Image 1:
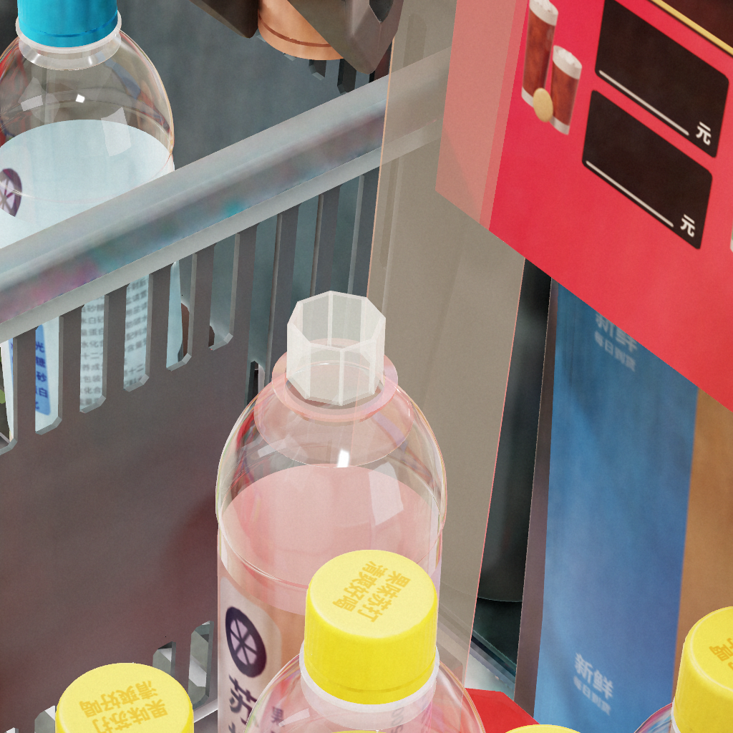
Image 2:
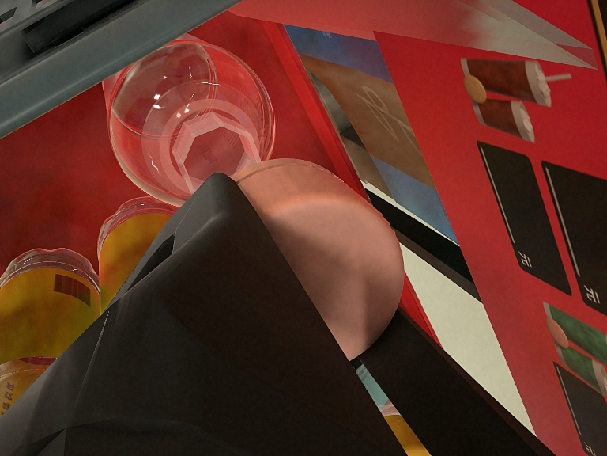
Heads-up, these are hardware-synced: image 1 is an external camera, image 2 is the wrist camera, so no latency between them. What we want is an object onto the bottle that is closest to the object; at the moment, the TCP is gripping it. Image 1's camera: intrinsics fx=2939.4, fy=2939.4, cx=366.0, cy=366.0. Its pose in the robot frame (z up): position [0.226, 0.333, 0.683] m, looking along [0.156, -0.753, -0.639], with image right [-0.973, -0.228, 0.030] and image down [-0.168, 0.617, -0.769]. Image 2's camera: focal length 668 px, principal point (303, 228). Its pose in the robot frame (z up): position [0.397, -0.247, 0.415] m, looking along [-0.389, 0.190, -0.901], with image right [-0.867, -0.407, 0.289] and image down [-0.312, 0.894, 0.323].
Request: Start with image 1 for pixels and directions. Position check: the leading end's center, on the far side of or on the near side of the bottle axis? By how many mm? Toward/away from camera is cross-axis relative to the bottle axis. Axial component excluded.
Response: 5.4 mm to the far side
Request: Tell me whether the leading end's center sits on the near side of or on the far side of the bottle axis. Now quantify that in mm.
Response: 5.4 mm to the far side
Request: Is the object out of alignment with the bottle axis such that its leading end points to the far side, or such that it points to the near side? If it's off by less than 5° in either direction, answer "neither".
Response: neither
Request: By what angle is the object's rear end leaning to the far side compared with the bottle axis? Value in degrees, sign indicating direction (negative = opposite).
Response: 0
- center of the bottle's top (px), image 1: (336, 321)
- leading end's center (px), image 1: (322, 24)
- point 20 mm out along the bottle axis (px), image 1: (338, 256)
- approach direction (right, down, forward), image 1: [-0.03, 0.77, 0.64]
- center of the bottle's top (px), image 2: (220, 163)
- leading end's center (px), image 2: (281, 242)
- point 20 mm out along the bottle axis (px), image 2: (234, 181)
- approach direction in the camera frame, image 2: [-0.29, -0.32, 0.90]
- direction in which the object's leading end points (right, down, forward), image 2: [-0.28, -0.32, 0.91]
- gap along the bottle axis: 83.1 mm
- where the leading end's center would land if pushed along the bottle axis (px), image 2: (205, 142)
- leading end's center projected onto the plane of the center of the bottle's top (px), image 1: (315, 306)
